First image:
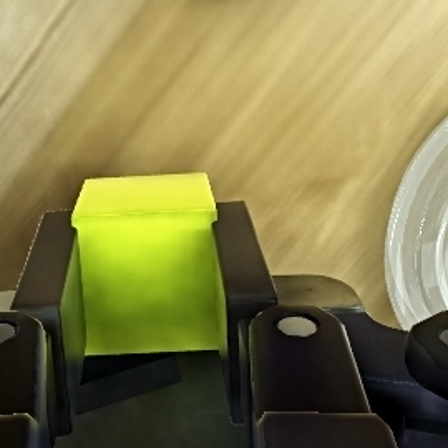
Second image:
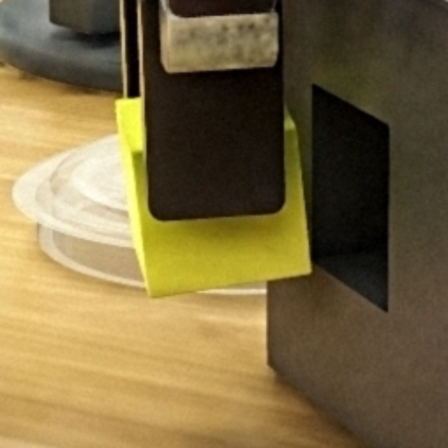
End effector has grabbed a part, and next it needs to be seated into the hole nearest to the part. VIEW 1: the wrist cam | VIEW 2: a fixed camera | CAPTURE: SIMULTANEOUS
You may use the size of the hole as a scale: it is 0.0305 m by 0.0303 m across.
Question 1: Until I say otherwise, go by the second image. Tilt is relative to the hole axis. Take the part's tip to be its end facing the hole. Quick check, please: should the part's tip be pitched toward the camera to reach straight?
No
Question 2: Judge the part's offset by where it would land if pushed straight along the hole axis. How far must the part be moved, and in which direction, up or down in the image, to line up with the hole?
4.6 mm down
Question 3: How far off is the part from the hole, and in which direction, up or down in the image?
4.6 mm up
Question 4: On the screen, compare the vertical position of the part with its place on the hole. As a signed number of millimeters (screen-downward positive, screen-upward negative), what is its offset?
-4.6 mm
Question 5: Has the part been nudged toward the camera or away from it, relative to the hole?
Away from it
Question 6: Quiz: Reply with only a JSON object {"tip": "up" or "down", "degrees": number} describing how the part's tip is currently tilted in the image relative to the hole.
{"tip": "up", "degrees": 2}
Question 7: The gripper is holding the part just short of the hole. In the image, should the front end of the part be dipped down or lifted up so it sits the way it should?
down
